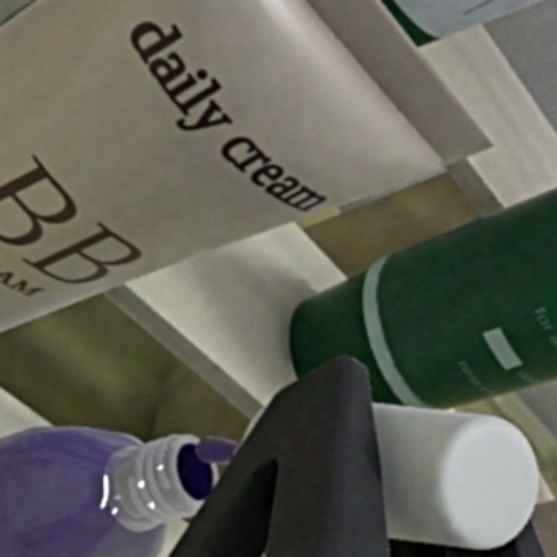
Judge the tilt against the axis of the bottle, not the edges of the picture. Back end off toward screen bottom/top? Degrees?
Toward screen bottom, 10°
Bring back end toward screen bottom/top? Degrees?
Toward screen top, 10°
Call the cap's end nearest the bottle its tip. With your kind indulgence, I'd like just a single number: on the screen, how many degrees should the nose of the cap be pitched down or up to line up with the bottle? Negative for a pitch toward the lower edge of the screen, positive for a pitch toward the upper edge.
-10°
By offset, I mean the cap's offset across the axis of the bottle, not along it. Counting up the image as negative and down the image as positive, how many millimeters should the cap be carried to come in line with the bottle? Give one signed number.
+3 mm
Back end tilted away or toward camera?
toward
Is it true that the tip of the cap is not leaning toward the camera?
Yes
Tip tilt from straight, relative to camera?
29° away from the camera.
